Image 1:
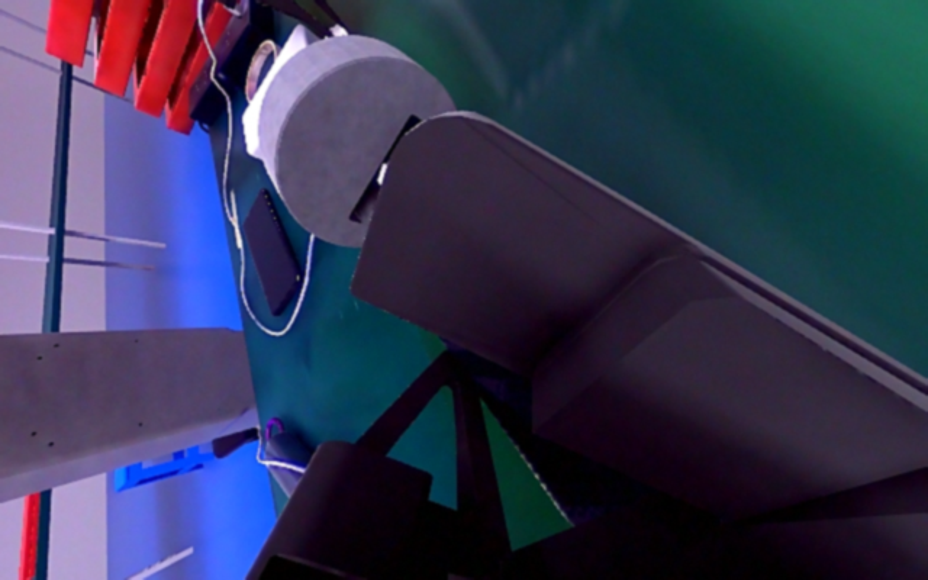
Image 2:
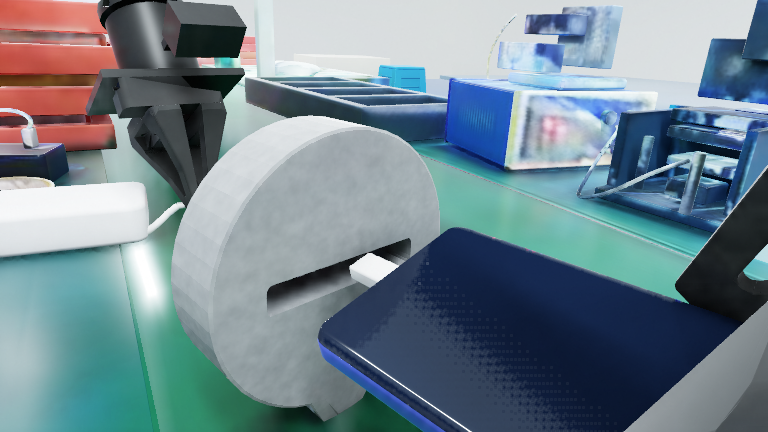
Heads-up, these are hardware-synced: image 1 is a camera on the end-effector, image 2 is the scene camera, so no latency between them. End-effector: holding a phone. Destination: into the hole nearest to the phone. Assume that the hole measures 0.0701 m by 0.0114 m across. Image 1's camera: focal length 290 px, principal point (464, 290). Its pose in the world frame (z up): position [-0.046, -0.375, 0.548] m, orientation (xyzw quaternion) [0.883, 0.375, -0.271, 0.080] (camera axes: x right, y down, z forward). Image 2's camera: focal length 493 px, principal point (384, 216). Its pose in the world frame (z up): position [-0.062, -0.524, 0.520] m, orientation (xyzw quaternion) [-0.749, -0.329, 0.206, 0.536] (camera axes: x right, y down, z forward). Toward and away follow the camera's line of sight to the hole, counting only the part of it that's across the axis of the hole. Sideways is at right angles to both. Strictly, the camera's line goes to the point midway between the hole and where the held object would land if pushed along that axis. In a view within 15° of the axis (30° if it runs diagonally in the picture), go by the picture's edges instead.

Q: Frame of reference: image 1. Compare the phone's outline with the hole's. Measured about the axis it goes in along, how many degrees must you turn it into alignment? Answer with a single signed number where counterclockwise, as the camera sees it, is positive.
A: -15 degrees
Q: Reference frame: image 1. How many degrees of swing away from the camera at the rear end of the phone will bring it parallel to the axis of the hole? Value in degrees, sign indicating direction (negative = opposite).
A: 1
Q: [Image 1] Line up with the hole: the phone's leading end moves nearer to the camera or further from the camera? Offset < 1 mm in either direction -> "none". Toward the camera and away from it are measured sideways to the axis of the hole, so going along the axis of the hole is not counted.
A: Further
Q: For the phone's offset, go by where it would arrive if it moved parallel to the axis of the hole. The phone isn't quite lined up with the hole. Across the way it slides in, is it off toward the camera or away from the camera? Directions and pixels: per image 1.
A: toward
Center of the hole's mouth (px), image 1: (384, 173)
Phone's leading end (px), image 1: (384, 172)
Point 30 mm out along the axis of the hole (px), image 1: (410, 204)
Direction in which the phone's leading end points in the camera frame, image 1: [-0.57, -0.70, 0.43]
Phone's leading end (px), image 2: (360, 264)
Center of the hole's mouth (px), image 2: (347, 272)
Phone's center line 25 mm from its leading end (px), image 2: (410, 289)
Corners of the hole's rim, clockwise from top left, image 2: (266, 287), (411, 236), (409, 261), (267, 318)
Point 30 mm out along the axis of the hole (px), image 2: (405, 303)
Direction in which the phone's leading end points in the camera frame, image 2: [-0.71, -0.26, 0.66]
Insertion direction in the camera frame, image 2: [-0.70, -0.27, 0.66]
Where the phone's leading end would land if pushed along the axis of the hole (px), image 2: (351, 260)
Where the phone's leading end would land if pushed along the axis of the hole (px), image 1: (380, 168)
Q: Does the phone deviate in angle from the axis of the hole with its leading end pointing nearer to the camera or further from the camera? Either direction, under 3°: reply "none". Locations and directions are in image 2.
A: none
